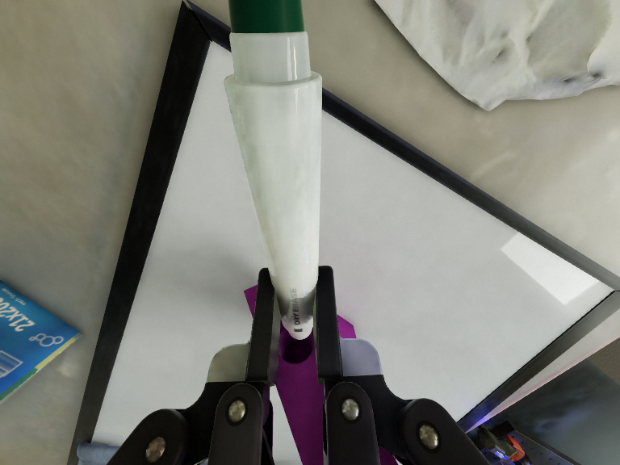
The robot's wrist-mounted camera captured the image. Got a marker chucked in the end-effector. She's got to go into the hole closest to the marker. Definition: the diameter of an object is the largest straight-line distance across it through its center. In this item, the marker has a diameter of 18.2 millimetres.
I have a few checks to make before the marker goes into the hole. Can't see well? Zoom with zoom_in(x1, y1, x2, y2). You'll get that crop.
zoom_in(240, 260, 380, 400)
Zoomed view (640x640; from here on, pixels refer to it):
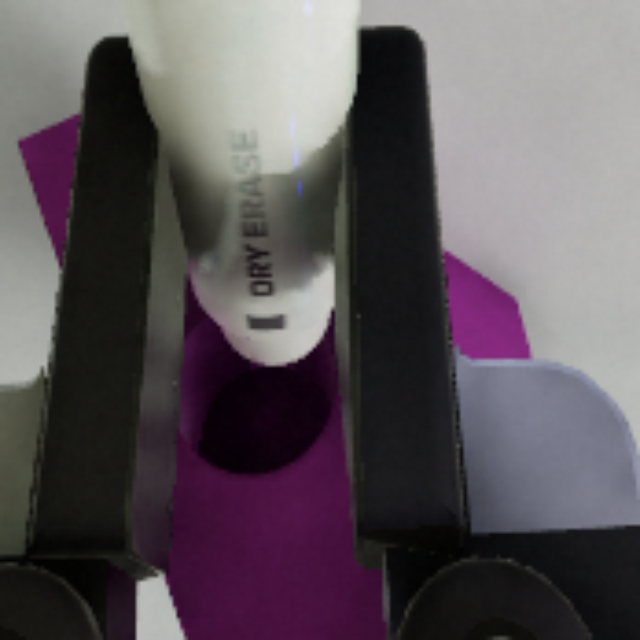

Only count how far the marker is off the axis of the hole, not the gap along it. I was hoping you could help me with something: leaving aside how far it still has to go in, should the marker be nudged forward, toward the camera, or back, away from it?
forward

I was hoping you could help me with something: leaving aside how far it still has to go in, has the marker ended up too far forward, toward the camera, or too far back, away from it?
back

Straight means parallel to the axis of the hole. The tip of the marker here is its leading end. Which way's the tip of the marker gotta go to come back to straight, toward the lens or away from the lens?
Away

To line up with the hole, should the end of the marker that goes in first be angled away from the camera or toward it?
away

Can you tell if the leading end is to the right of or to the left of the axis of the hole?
right

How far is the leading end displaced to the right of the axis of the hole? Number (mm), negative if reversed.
+4.2

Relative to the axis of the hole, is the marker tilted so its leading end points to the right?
no
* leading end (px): [275, 309]
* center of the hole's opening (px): [253, 380]
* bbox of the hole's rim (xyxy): [171, 295, 336, 474]
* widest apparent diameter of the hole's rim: 181 px
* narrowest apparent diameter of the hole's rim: 163 px
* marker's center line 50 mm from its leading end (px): [250, 68]
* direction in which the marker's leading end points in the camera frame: [0.01, 0.71, 0.70]
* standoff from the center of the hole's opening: 1.6 mm
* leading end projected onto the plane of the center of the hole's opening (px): [276, 314]
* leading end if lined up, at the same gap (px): [252, 375]
